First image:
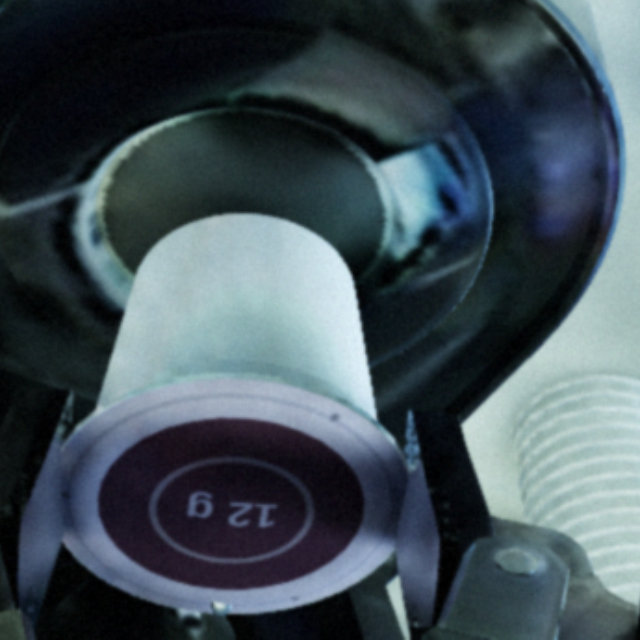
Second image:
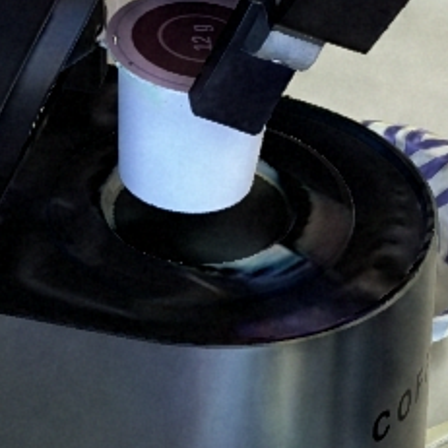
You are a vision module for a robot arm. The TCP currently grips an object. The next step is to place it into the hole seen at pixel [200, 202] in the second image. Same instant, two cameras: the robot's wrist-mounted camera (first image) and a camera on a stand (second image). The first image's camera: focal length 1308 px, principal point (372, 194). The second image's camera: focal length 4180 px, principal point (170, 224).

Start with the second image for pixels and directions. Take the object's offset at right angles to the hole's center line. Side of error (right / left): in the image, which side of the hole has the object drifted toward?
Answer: Left

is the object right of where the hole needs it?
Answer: no

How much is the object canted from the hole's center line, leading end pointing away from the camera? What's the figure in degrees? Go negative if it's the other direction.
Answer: -1

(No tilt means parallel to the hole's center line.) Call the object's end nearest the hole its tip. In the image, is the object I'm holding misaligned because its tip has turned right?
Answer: No

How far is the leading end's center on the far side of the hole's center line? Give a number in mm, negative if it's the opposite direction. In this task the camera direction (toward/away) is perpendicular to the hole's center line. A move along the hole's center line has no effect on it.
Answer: -1.5

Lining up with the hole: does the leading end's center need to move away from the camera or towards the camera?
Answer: away
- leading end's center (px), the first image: (244, 296)
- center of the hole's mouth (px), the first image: (243, 235)
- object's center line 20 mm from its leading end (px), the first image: (240, 383)
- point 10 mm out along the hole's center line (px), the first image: (241, 277)
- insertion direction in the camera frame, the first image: [-0.04, -0.67, 0.74]
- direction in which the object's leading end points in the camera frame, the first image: [-0.04, -0.61, 0.79]
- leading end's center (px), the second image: (185, 175)
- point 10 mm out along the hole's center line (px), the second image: (201, 172)
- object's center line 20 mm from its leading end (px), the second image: (192, 115)
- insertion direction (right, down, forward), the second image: [-0.01, 0.80, 0.60]
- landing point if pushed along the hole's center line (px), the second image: (184, 205)
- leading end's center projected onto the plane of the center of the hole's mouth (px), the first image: (247, 254)
